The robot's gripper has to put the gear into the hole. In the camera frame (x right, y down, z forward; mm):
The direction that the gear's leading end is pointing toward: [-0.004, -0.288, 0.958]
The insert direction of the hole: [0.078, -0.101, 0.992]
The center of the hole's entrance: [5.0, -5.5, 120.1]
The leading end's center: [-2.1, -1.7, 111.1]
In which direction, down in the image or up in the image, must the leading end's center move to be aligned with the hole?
Up

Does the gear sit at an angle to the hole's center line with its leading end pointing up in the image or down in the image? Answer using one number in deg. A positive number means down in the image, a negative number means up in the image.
-10.9

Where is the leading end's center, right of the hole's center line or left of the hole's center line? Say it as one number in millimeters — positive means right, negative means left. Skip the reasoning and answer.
-6.3

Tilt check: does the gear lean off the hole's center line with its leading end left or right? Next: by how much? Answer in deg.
Left, 4.6°
